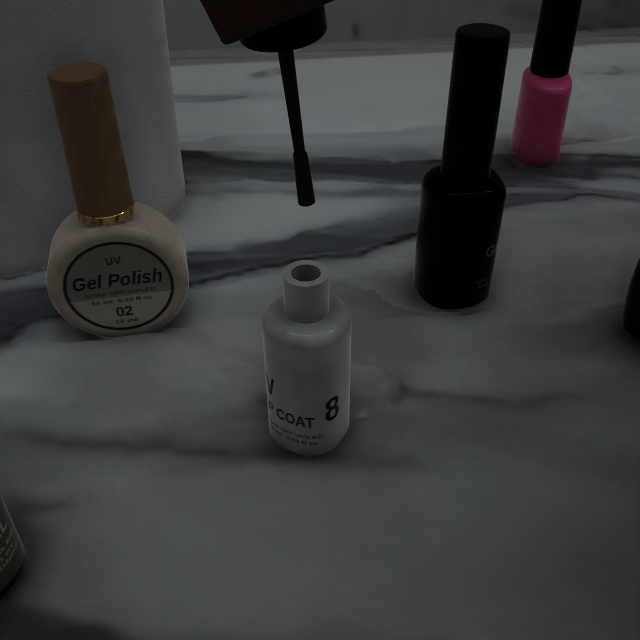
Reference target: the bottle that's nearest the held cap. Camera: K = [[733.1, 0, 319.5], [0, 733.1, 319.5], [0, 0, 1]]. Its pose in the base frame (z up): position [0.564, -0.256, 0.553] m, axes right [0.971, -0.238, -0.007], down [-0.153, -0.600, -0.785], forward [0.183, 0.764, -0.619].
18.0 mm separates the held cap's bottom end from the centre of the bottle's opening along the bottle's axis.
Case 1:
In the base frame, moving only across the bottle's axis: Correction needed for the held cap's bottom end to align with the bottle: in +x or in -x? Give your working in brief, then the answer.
Move right ≈ -0.6 mm, along [0.98, -0.21, 0.00]
Move away from the camera ≈ -2.0 mm, along [0.21, 0.98, 0.00]
x: -0.6 × 0.98 + -2.0 × 0.21 = -1.0 mm
Final answer: -x
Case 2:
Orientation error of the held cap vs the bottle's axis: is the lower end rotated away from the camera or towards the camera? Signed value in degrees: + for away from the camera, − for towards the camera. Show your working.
If it were straight, the held cap would be seen about 61° from end-on
It's seen about 57° from end-on
Its rear end leans 61 - 57 = 4° towards the camera, so its lower end points away from the camera
Final answer: 4
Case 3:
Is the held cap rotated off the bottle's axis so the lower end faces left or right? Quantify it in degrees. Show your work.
Lower end at [306, 201]
30 mm back along its center line: [288, 73]
If it were straight, that would be at [303, 68]
The difference has a component of 15.4 px left
At about 5.05 px/mm, that's 15.4 / 5.05 = 3.0 mm
Its rear end leans asin(3.0 / 30) = 6° that way, so its lower end points right
Final answer: 6° right
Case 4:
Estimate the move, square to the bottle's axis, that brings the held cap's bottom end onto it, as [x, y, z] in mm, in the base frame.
[-1.0, -1.8, 0.0]
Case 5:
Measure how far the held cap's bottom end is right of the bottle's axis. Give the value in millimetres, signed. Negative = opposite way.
0.6
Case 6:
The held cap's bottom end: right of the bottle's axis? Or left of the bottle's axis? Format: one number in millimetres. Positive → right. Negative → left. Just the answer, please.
0.6
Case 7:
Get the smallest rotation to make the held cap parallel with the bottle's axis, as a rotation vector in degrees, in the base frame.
[-2, 6, 0]
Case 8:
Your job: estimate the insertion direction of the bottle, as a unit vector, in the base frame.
[0.00, 0.00, -1.00]
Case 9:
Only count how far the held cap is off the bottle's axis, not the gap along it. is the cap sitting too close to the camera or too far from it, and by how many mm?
too far from the camera, 2.0 mm
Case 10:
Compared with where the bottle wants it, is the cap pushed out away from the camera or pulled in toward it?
Pushed out
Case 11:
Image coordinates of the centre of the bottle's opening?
[305, 272]
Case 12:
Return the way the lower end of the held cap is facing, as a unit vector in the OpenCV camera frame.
[0.11, 0.74, 0.67]
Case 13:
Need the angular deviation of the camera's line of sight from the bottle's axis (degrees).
55
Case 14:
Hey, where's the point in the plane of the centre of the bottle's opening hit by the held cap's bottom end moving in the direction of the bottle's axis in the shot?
[308, 268]
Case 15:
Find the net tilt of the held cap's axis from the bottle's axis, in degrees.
7
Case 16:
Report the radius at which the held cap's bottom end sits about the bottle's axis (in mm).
2.1
